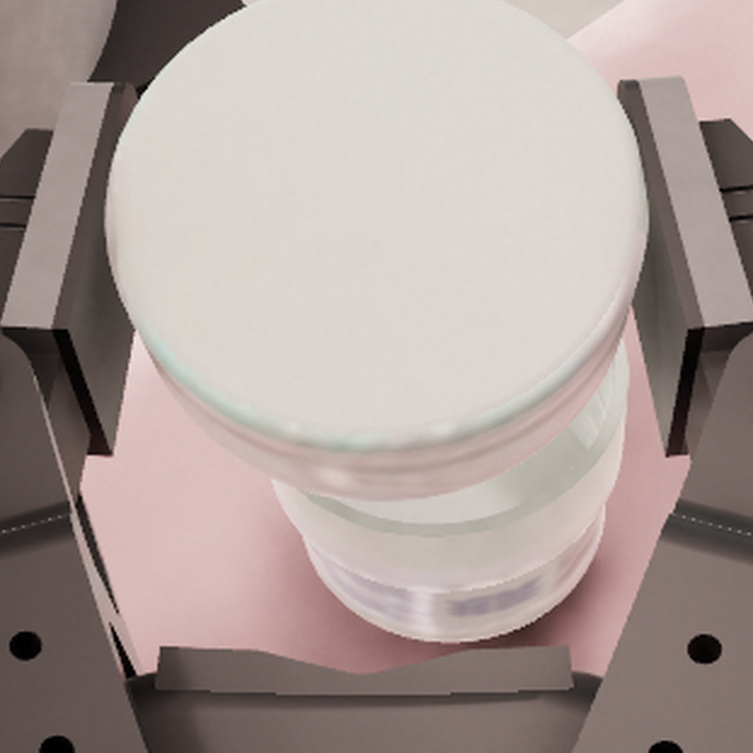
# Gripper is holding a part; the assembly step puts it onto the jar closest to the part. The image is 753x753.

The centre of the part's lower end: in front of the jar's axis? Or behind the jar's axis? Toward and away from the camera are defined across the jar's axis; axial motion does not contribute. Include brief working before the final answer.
Bottom at (382,268), jar at (436,368)
Gap along the axis ≈ 32.8 mm
Pushed straight on, it lands at (403,415)
Its miss has a component of 42.5 px toward the viewer
Scale that way ≈ 6.24 px/mm
Offset = 42.5 / 6.24 = 6.8 mm
Final answer: in front
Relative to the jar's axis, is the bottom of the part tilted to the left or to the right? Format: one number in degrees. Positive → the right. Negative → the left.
-1
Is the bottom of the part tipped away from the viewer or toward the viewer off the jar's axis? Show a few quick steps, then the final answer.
If it were straight, the part would be seen about 37° from end-on
It's seen about 25° from end-on
Its upper end leans 37 - 25 = 12° toward the viewer, so its bottom points away from the viewer
Final answer: away
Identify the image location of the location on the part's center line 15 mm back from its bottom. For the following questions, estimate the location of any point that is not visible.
(376,208)
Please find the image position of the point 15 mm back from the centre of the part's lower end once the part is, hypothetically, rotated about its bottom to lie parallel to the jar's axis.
(370,184)
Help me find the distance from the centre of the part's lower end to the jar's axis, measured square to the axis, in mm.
8.5
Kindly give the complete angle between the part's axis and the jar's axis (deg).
12
